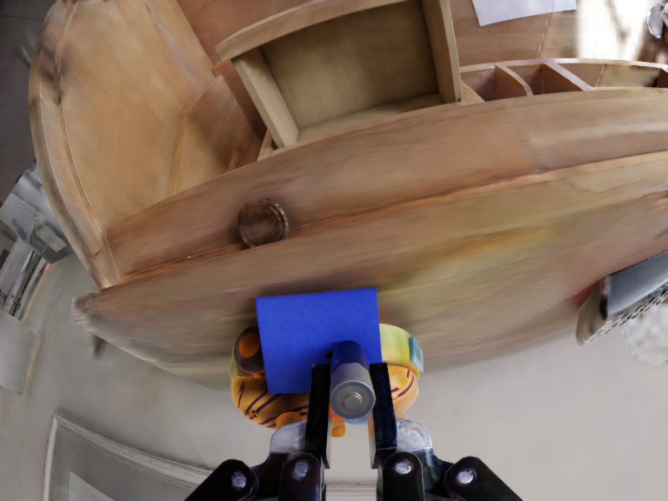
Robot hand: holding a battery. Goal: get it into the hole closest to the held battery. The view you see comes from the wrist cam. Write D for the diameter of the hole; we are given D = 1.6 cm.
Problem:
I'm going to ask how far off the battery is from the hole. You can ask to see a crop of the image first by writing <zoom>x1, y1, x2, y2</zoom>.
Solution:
<zoom>300, 300, 410, 410</zoom>
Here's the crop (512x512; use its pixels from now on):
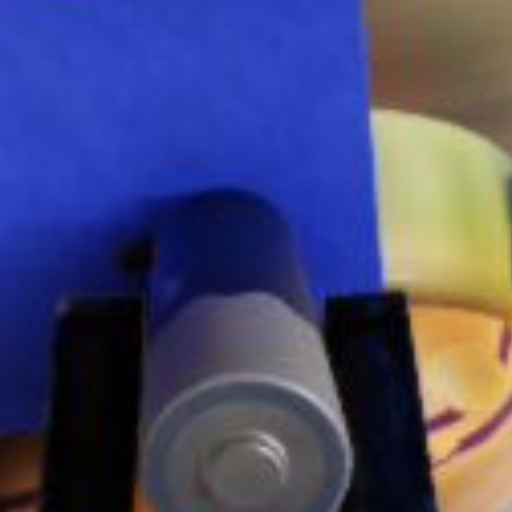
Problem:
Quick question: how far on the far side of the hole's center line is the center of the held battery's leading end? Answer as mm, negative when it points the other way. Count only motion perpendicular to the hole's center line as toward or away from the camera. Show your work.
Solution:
Leading end at (224, 253), hole at (230, 289)
Gap along the axis ≈ 2.0 mm
Pushed straight in, it lands at (224, 247)
Its miss has a component of 42.8 px closer to the camera
Scale that way ≈ 9.2 px/mm
Offset = 42.8 / 9.2 = 4.7 mm
Answer: -4.7
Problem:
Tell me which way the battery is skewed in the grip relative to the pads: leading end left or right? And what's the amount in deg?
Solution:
1° left
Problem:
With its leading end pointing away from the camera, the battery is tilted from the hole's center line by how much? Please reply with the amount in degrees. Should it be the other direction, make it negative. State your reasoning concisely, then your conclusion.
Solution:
If it were straight, the battery would be seen about 18° from end-on
It's seen about 17° from end-on
Its rear end leans 18 - 17 = 1° closer to the camera, so its leading end points farther from the camera
Answer: 1
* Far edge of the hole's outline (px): (234, 361)
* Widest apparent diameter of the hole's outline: 159 px
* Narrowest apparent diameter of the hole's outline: 145 px
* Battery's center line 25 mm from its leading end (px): (232, 342)
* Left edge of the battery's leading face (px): (153, 258)
